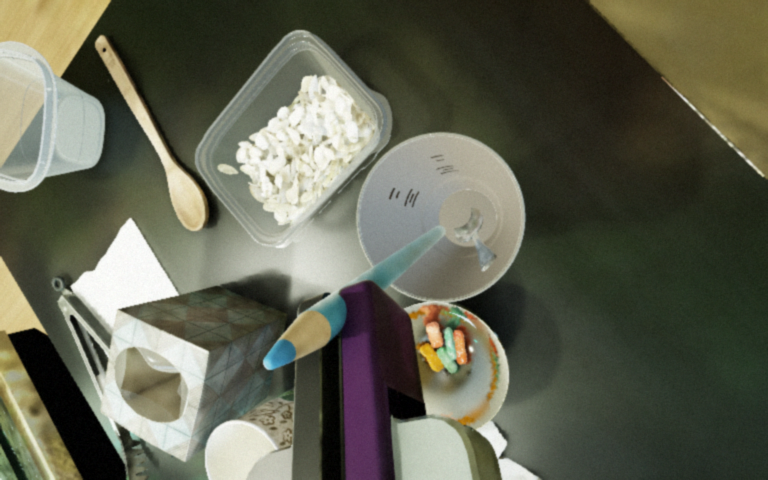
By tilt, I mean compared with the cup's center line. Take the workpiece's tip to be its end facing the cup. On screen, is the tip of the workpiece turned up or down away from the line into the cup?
up

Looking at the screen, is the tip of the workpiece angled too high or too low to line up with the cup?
Too high

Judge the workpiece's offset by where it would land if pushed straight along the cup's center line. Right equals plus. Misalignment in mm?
3.4 mm

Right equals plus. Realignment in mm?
-3.4 mm

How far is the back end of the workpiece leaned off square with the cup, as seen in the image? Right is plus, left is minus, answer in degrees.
2°

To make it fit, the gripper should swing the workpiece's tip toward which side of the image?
Right

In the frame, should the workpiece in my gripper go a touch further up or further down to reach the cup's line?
up

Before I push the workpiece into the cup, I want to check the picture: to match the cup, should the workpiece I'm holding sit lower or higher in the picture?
higher
